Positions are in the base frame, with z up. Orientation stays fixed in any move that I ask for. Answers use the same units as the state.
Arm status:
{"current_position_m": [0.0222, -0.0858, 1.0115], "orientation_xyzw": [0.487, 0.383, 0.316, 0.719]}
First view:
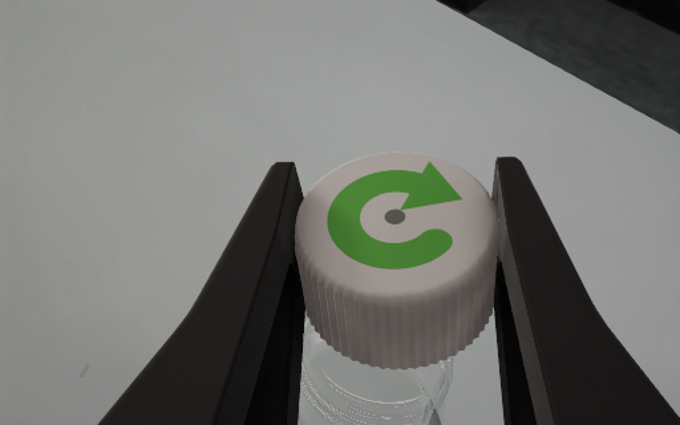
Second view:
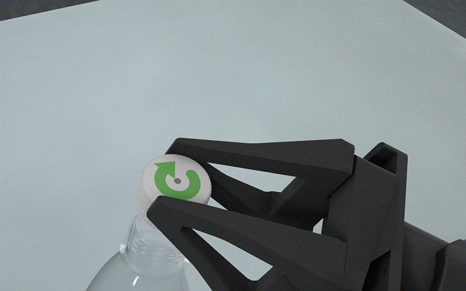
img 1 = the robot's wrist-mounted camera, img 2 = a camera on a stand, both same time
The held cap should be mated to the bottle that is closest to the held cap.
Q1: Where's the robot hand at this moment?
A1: [0.0222, -0.0858, 1.0115]
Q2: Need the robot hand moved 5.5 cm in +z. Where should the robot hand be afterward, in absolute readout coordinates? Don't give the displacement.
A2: [0.0222, -0.0858, 1.0665]
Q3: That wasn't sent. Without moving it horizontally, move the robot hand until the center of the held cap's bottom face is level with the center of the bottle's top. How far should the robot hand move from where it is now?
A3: [0.0000, 0.0000, -0.0142]
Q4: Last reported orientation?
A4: [0.487, 0.383, 0.316, 0.719]
